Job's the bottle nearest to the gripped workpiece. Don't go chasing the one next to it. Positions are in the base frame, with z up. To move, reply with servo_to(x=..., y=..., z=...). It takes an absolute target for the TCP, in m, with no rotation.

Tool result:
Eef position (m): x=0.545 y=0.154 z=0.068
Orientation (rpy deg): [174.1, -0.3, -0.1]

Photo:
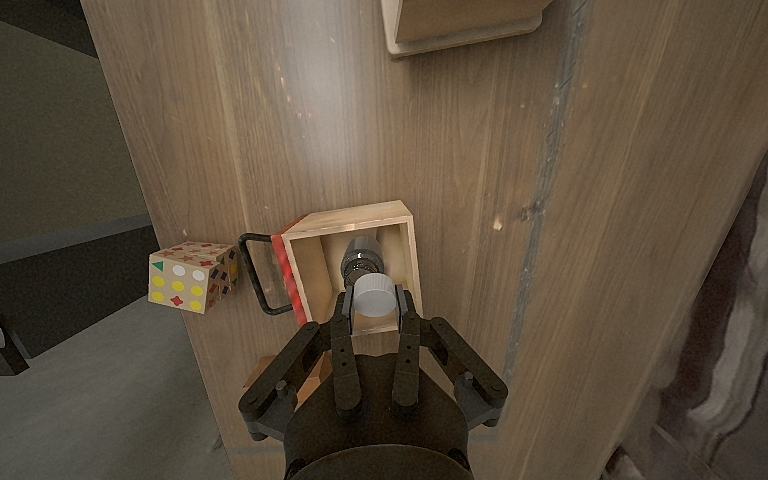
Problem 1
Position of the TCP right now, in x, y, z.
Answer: x=0.545 y=0.154 z=0.068

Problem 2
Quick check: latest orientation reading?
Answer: [174.1, -0.3, -0.1]

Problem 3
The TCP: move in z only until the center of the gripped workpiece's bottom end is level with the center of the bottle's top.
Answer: servo_to(x=0.545, y=0.154, z=0.061)
